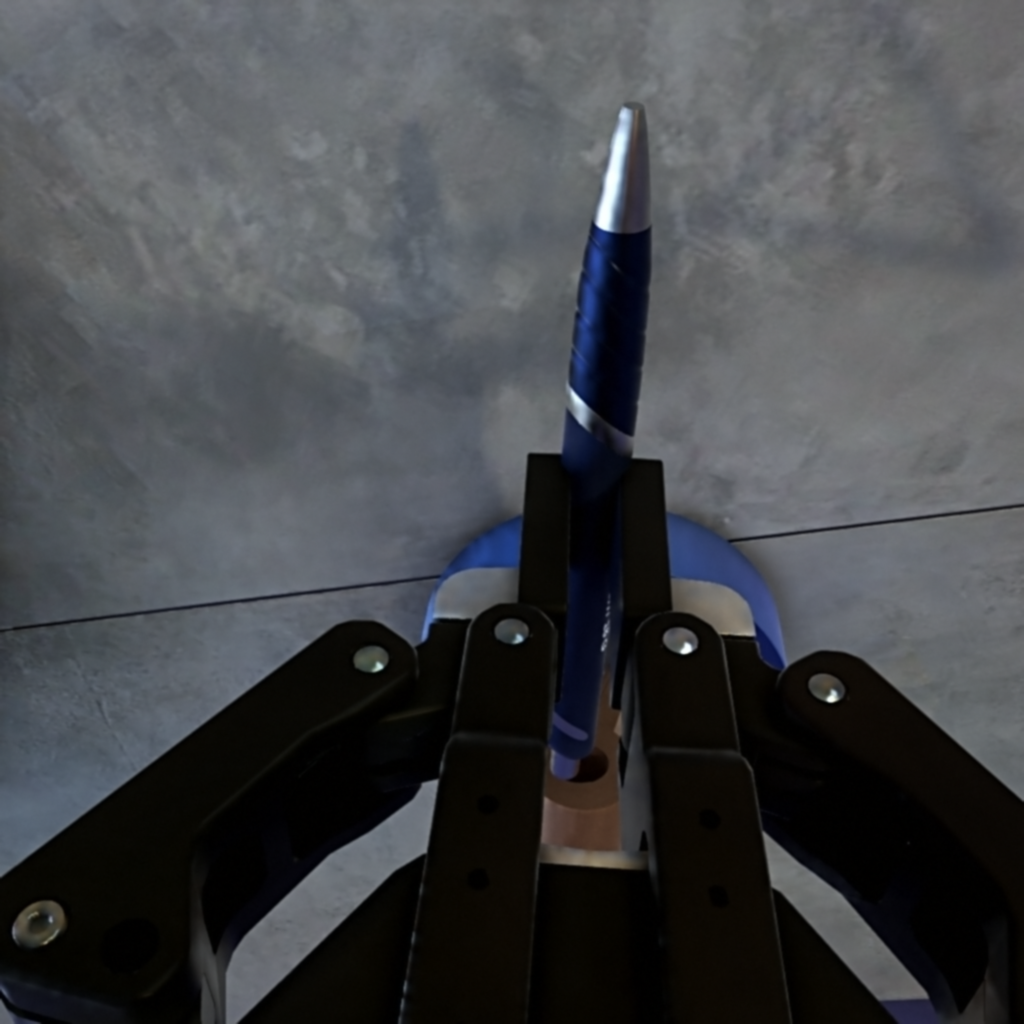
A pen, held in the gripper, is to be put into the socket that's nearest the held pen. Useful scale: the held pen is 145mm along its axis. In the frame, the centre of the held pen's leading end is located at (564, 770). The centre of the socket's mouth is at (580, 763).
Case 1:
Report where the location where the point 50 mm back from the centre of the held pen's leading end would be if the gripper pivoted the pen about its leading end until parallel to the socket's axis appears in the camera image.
(590, 599)

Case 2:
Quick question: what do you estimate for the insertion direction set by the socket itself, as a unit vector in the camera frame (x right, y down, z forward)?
[-0.07, 0.79, 0.61]

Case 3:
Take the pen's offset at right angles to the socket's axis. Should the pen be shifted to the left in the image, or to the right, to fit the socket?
It should be shifted to the right.

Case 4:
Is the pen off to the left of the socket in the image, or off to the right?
It's off to the left.

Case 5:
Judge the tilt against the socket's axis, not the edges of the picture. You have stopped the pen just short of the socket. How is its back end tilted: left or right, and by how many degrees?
Left, 2°

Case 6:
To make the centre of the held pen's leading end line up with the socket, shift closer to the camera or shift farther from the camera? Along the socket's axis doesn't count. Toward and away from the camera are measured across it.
farther

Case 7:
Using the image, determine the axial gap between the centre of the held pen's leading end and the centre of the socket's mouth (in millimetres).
8 mm

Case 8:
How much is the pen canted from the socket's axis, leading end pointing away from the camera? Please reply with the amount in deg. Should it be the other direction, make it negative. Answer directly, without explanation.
5

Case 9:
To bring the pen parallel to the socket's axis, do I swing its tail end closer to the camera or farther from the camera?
farther

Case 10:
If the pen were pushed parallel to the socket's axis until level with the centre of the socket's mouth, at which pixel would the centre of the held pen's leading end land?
(560, 794)

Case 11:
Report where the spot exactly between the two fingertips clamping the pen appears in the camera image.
(591, 501)

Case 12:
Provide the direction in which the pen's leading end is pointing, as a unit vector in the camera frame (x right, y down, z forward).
[-0.03, 0.74, 0.67]

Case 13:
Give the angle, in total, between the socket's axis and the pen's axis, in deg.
5 degrees
